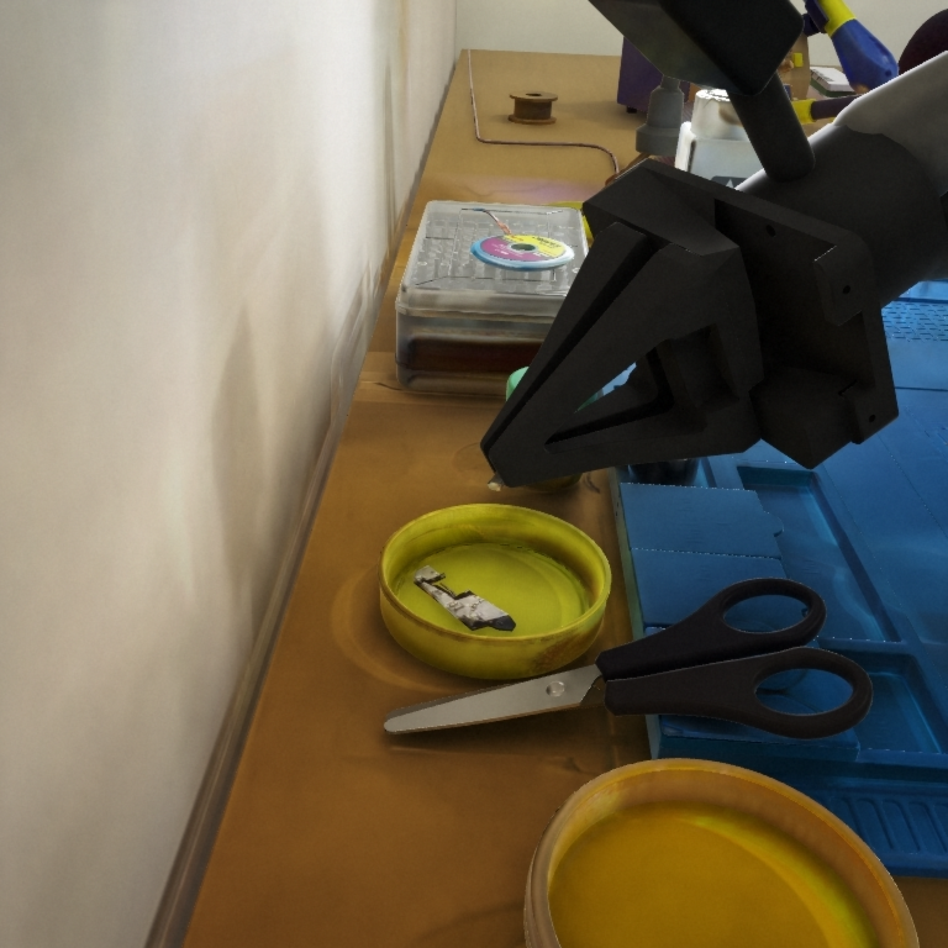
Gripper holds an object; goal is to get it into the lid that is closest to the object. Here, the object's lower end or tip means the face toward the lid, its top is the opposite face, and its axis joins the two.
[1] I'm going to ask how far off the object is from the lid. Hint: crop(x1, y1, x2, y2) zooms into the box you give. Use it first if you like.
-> crop(270, 360, 710, 800)
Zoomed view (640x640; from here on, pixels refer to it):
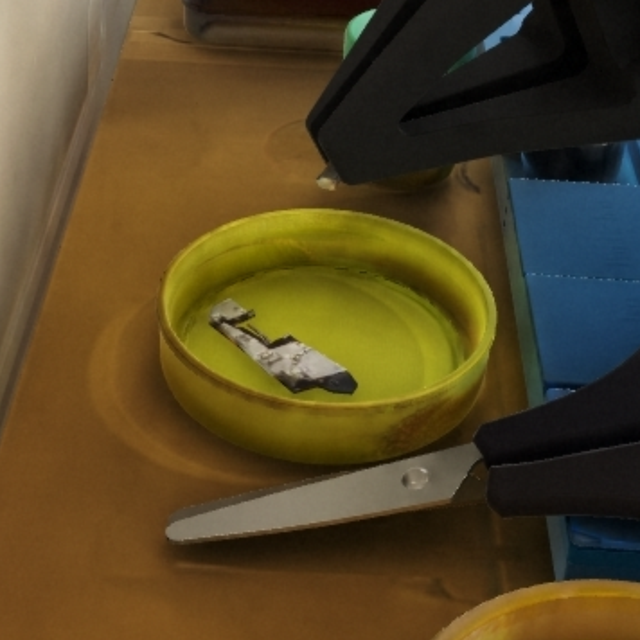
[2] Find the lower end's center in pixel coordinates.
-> (331, 181)
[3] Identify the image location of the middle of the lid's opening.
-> (326, 297)
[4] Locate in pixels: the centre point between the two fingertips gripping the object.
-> (323, 155)
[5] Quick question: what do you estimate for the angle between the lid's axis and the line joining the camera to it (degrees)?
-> 54.6°
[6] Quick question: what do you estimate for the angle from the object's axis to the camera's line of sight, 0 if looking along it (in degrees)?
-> 60.0°
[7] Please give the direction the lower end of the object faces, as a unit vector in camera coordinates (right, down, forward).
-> [-0.05, 0.87, 0.49]
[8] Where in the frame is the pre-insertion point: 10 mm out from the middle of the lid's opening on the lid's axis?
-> (328, 259)
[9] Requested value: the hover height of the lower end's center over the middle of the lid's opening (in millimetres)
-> 30.1 mm
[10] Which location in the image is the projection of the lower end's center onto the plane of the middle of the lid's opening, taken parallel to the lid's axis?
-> (323, 301)
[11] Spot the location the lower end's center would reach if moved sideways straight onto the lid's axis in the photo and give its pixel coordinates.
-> (334, 178)
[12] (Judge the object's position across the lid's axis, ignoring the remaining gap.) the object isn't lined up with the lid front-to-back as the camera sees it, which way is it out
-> forward, toward the camera
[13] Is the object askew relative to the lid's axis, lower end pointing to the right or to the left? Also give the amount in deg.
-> Left, 0.3°
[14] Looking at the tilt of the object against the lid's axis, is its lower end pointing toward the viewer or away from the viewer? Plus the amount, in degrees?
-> Toward, 0.8°
